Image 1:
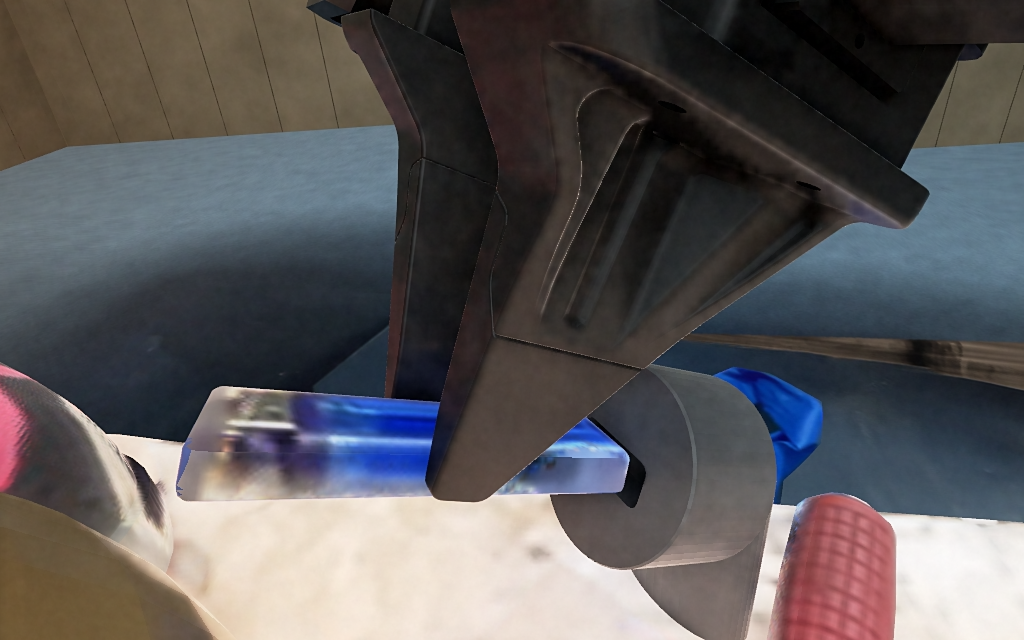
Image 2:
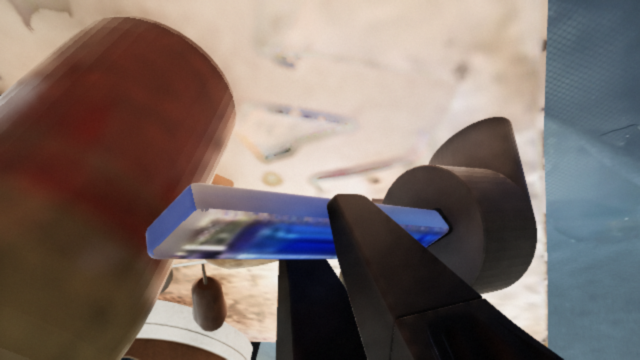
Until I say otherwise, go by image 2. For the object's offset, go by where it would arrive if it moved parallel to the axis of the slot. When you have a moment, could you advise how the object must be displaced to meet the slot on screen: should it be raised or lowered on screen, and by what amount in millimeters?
Raised, 1 mm
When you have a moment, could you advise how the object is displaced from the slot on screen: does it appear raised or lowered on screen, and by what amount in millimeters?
Lowered, 1 mm
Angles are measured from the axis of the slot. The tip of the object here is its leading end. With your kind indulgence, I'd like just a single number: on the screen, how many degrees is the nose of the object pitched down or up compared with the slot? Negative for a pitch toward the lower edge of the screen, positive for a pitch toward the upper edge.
-5°
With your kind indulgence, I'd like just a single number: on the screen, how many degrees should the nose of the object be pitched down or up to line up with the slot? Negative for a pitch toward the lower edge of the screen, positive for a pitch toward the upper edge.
+5°
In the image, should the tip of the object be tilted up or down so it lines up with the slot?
up
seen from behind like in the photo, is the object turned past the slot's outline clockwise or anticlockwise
anticlockwise
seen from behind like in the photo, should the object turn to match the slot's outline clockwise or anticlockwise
clockwise
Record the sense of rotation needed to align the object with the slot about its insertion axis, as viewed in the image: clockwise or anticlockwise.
clockwise
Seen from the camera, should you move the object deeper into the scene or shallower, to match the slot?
Deeper
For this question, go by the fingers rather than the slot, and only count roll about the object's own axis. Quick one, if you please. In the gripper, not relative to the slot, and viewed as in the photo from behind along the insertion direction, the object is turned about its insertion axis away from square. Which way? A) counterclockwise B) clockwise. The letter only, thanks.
A
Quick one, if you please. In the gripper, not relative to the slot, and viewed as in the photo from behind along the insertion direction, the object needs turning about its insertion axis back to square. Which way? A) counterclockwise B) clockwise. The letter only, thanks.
B
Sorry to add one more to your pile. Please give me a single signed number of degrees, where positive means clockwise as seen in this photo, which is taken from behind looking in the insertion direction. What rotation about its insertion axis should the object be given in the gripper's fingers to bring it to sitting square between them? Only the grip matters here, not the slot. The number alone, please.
2
